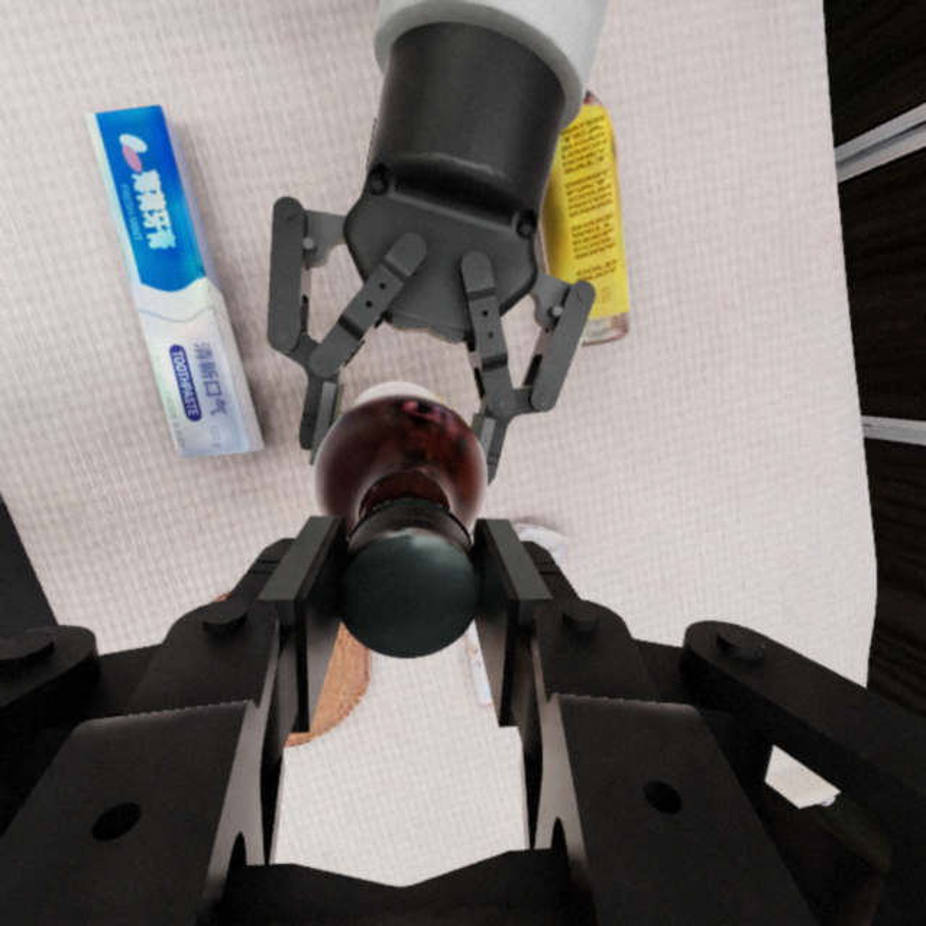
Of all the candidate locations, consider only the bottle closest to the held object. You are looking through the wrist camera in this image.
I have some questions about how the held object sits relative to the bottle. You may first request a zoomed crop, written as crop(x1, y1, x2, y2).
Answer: crop(300, 430, 520, 650)
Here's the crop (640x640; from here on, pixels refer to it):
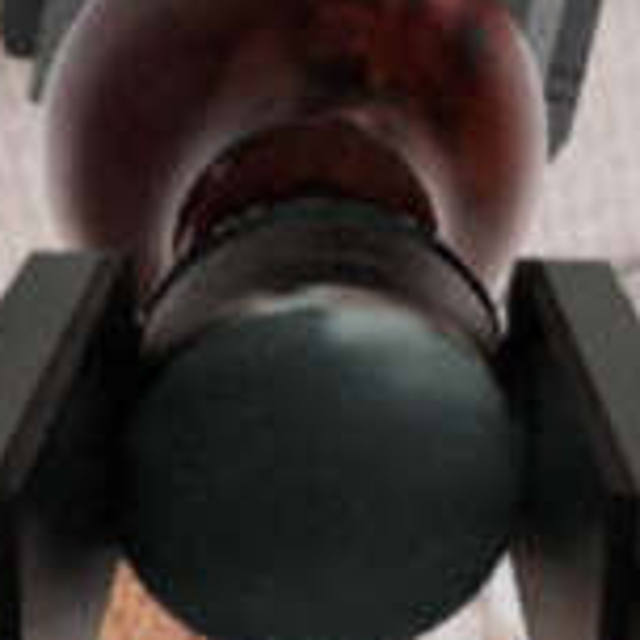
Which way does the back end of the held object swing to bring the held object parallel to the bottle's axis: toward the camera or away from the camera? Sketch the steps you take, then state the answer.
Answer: Leading end at (321, 374)
10 mm back along its center line: (320, 437)
If it were straight, that would be at (324, 425)
The difference has a component of 12.8 px away from the camera
At about 12.92 px/mm, that's 12.8 / 12.92 = 1.0 mm
Its back end leans asin(1.0 / 10) = 6° that way, so its leading end points toward the camera
Answer: toward
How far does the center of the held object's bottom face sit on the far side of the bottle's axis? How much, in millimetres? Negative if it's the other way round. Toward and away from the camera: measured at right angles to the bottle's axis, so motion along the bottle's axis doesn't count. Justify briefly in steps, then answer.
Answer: Leading end at (321, 374), bottle at (311, 295)
Gap along the axis ≈ 9.1 mm
Pushed straight on, it lands at (318, 335)
Its miss has a component of 39.8 px away from the camera
Scale that way ≈ 11.15 px/mm
Offset = 39.8 / 11.15 = 3.6 mm
Answer: 3.6
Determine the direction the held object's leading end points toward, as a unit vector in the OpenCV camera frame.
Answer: [-0.10, -0.28, 0.96]
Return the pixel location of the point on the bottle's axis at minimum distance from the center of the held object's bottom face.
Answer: (313, 331)
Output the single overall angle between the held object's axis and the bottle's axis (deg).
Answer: 6°
